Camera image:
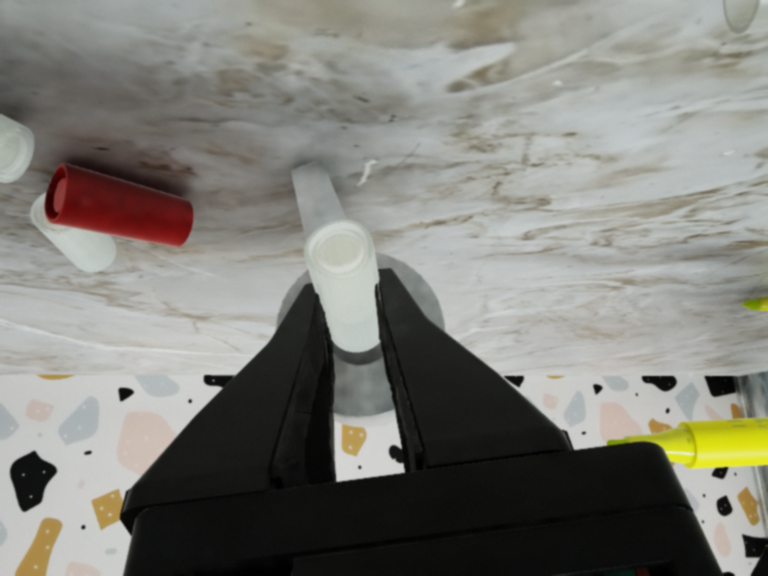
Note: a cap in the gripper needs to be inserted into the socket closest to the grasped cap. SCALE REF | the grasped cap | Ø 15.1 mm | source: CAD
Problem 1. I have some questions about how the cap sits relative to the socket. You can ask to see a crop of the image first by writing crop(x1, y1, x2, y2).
crop(280, 230, 450, 400)
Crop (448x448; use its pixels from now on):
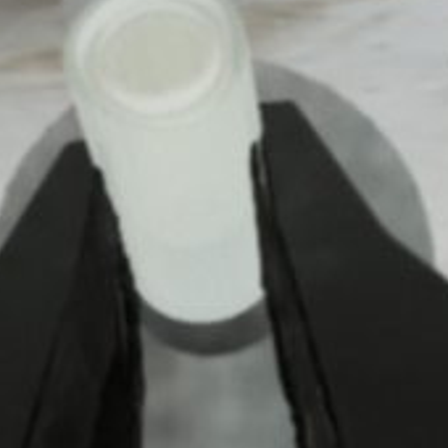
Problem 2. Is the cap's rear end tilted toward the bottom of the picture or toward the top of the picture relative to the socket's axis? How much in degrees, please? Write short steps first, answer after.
Leading end at x=204, y=252
30 mm back along its center line: x=165, y=88
If it were straight, that would be at x=185, y=171
The difference has a component of 86.1 px toward the top of the picture
At about 11.79 px/mm, that's 86.1 / 11.79 = 7.3 mm
Its rear end leans asin(7.3 / 30) = 14° that way, so its leading end points toward the bottom of the picture
Answer: 14 deg up
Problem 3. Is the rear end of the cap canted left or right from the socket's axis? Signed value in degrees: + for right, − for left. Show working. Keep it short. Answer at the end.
Leading end at x=204, y=252
30 mm back along its center line: x=165, y=88
If it were straight, that would be at x=185, y=171
The difference has a component of 22.2 px left
At about 12.28 px/mm, that's 22.2 / 12.28 = 1.8 mm
Its rear end leans asin(1.8 / 30) = 3° that way, so its leading end points right
Answer: -3
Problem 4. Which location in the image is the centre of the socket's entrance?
x=210, y=267
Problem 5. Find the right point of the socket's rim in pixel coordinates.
x=300, y=267
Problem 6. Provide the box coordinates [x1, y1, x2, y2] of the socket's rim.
[121, 181, 299, 355]
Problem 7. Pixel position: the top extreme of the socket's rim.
x=211, y=180
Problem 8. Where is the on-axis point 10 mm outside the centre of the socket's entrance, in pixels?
x=205, y=245
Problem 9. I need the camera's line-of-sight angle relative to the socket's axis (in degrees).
12
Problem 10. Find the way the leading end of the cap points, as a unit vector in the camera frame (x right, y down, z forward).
[0.07, 0.50, 0.86]
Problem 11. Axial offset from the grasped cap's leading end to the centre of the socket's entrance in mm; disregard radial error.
Hard to tell from nearly end-on: about 2 to 21 mm. A look from the side would help.
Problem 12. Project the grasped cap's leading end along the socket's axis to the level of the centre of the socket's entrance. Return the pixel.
x=208, y=268
